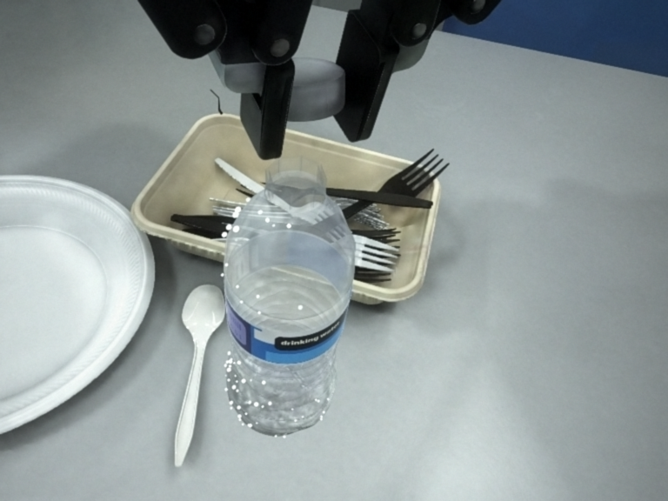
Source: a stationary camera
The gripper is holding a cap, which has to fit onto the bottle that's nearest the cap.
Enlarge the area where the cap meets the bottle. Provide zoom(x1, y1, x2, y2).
zoom(200, 30, 400, 230)
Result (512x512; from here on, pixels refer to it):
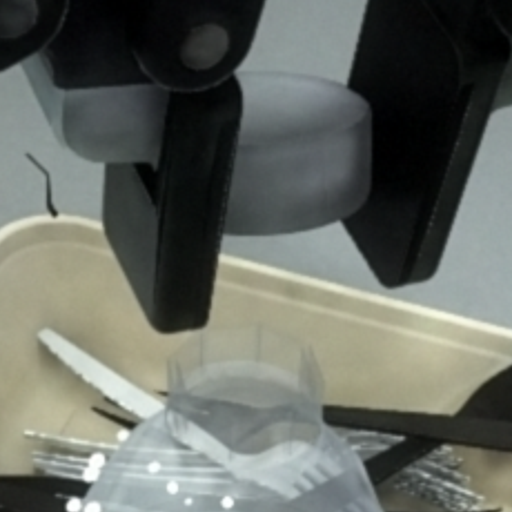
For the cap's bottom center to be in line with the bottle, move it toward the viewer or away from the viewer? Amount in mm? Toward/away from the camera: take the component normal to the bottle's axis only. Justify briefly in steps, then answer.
Bottom at (258, 194), bottle at (248, 370)
Gap along the axis ≈ 32.8 mm
Pushed straight on, it lands at (245, 381)
Its miss has a component of 11.4 px toward the viewer
Scale that way ≈ 4.39 px/mm
Offset = 11.4 / 4.39 = 2.6 mm
Answer: Away, 2.6 mm
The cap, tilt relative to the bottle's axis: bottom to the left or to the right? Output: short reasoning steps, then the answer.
Bottom at (258, 194)
10 mm back along its center line: (255, 119)
If it were straight, that would be at (263, 126)
The difference has a component of 8.7 px to the left
At about 7.9 px/mm, that's 8.7 / 7.9 = 1.1 mm
Its top leans asin(1.1 / 10) = 6° that way, so its bottom points to the right
Answer: Right
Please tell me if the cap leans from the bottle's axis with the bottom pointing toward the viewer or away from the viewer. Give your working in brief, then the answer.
If it were straight, the cap would be seen about 56° from end-on
It's seen about 69° from end-on
Its top leans 69 - 56 = 13° away from the viewer, so its bottom points toward the viewer
Answer: Toward
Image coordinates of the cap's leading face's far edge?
(264, 155)
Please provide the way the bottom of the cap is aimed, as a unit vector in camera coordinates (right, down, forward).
[0.00, 0.80, 0.60]
